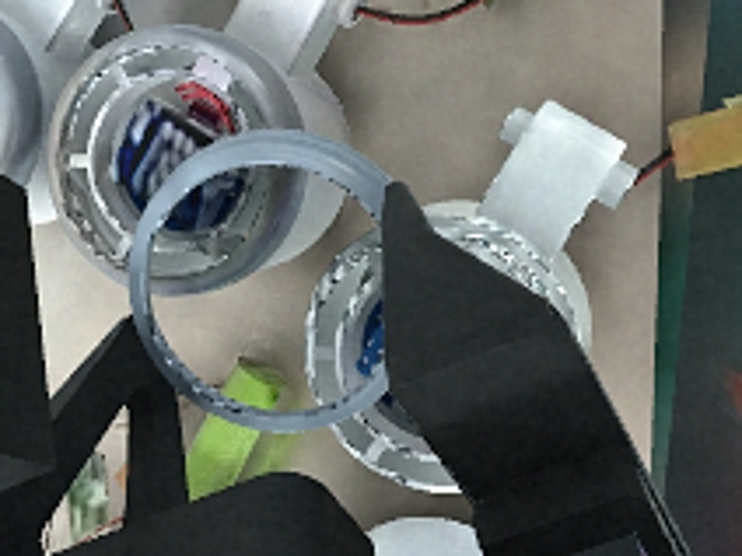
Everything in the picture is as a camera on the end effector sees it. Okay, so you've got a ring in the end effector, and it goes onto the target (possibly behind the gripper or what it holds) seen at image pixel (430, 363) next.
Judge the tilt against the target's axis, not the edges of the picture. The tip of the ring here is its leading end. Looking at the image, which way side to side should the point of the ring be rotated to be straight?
Right
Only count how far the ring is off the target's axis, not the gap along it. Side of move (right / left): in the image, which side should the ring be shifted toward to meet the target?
Right
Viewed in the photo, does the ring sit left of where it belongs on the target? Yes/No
Yes
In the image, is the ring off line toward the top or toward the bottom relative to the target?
Toward the top
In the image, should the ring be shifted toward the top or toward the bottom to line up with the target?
Toward the bottom
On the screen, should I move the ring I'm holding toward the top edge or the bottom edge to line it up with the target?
bottom
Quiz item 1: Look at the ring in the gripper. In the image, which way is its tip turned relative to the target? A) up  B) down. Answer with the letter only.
A
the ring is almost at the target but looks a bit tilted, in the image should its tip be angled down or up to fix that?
its tip should be angled down.
